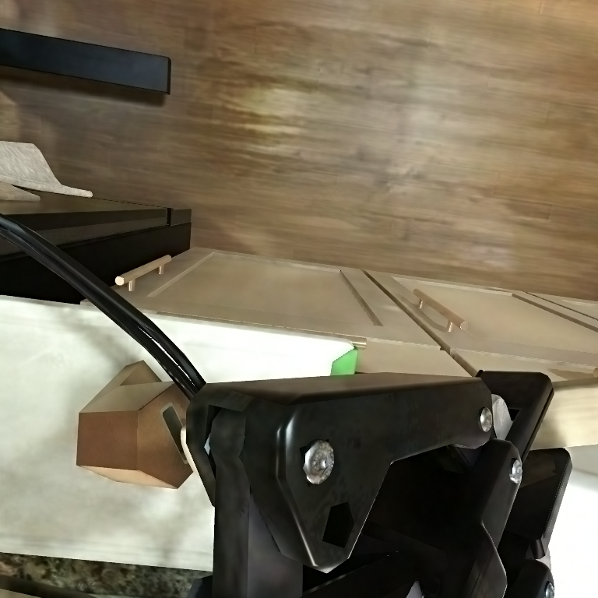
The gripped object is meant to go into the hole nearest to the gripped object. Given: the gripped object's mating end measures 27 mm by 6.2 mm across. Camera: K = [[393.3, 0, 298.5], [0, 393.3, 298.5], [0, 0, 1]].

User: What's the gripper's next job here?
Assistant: Tilt the gripped object's back end 6 deg down in the image and 8 deg toward the camera, pivoting on its leading end. Twist it 4 deg counterclockwise, as seen from its back end. Shift the gripped object 8 mm up in the image and 3 mm away from the camera. Then slide it straight in.
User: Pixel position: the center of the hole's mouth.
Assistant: [178, 433]
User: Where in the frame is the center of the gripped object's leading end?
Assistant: [188, 452]
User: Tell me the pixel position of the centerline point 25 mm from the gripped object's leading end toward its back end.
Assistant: [232, 447]
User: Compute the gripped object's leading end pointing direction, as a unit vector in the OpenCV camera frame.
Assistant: [-0.90, 0.23, 0.38]
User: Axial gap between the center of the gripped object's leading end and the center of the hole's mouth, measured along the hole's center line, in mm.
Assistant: 12 mm
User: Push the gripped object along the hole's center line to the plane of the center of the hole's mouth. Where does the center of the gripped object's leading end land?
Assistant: [170, 451]
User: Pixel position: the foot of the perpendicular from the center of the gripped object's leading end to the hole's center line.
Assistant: [195, 433]
